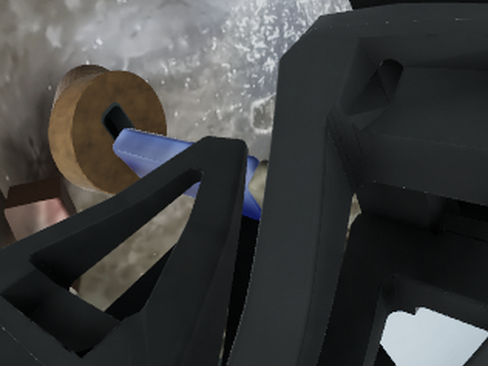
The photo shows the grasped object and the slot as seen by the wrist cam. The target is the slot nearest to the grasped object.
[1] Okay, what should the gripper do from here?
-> Tilt the grasped object's back end 9 deg up in the image, pivoting on its leading end. Turn it 11 deg clockwise, as seen from its back end. Move the grasped object 8.9 mm up in the image and 12.1 mm farther from the camera. Then slide it straight in.
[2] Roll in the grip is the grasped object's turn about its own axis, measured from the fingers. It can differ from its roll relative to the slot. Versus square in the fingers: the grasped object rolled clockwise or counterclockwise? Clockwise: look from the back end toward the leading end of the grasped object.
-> Counterclockwise
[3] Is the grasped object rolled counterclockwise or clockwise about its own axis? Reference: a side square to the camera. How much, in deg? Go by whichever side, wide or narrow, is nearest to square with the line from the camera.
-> Clockwise, 23 deg
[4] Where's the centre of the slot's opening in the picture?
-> (124, 132)
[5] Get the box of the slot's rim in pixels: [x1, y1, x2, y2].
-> [103, 106, 142, 158]
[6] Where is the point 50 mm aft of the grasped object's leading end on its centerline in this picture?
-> (237, 185)
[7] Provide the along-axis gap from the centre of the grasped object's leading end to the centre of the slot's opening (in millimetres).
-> 20.2 mm
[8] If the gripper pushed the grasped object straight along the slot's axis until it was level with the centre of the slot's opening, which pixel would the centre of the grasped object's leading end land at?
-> (102, 152)
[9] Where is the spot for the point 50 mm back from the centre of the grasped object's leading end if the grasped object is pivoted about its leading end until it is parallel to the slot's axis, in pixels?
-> (241, 160)
